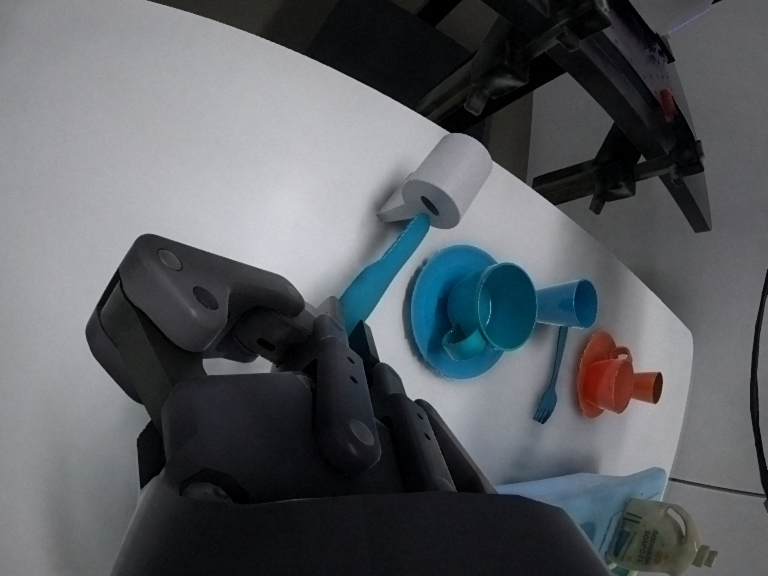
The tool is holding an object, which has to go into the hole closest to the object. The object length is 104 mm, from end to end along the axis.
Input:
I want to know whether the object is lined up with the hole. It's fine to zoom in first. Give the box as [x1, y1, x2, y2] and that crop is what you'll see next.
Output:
[360, 170, 470, 280]
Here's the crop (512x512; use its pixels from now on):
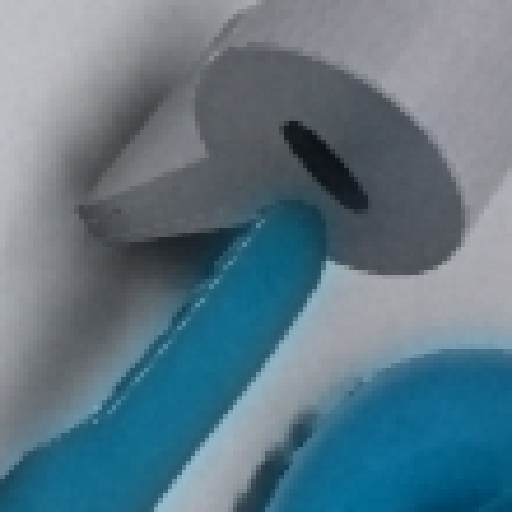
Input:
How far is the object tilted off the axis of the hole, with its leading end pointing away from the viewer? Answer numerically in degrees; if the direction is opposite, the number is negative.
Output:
11
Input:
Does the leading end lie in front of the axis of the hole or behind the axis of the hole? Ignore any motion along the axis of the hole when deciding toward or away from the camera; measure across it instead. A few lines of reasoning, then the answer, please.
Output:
Leading end at (314, 213), hole at (325, 167)
Gap along the axis ≈ 2.1 mm
Pushed straight in, it lands at (323, 201)
Its miss has a component of 29.7 px away from the viewer
Scale that way ≈ 4.56 px/mm
Offset = 29.7 / 4.56 = 6.5 mm
=> Behind
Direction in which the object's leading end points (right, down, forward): [0.51, -0.69, 0.50]
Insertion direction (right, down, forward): [0.54, -0.77, 0.33]
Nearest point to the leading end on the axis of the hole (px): (317, 179)
